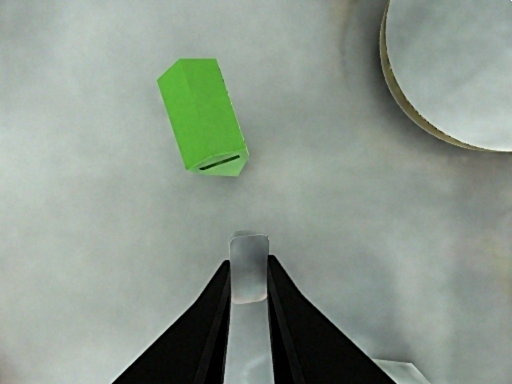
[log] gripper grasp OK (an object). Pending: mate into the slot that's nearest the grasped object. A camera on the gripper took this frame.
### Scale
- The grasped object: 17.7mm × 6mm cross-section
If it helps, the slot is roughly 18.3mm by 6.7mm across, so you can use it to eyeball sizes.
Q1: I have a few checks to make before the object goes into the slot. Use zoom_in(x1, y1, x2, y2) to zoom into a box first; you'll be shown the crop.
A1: zoom_in(110, 80, 380, 350)
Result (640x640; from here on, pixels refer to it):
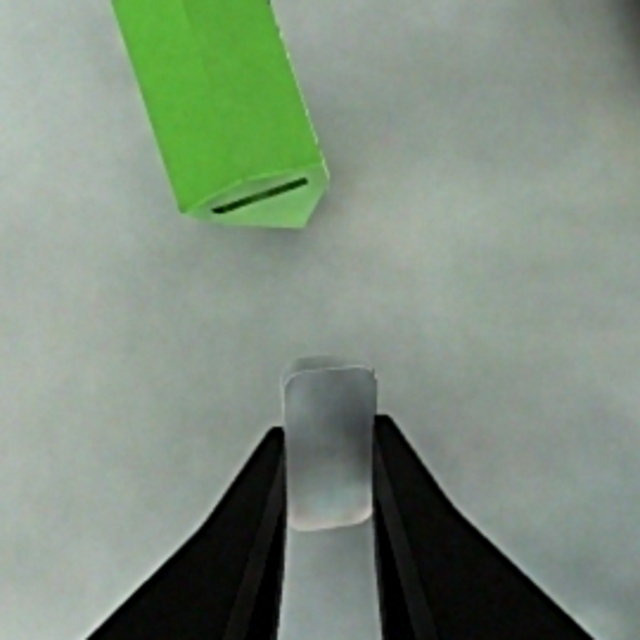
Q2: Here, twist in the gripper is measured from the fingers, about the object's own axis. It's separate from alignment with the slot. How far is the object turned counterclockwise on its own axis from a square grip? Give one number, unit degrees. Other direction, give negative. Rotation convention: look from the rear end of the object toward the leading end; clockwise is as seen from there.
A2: -10
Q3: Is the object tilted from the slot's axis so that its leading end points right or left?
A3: right
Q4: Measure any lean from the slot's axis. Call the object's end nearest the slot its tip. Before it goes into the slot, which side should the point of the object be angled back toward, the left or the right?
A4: It should be angled back toward the left.
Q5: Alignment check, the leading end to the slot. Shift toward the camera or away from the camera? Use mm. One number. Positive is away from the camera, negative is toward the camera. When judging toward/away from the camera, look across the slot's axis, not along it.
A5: 0.4
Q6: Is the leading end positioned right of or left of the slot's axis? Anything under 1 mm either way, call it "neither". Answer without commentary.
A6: right
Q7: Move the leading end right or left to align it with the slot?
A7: left
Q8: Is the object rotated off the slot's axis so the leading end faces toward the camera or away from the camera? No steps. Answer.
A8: toward
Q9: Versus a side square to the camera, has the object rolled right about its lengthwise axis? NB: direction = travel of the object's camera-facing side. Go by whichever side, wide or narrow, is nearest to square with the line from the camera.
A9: yes
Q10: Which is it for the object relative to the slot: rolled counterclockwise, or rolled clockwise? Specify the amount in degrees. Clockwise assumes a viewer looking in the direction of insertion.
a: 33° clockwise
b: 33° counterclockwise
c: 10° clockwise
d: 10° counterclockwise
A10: c
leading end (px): (328, 361)
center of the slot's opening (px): (260, 196)
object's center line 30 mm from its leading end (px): (329, 494)
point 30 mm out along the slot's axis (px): (311, 349)
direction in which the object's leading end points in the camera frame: [0.01, -0.95, -0.32]
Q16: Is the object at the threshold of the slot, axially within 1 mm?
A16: no
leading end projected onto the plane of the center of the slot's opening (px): (272, 192)
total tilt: 28°
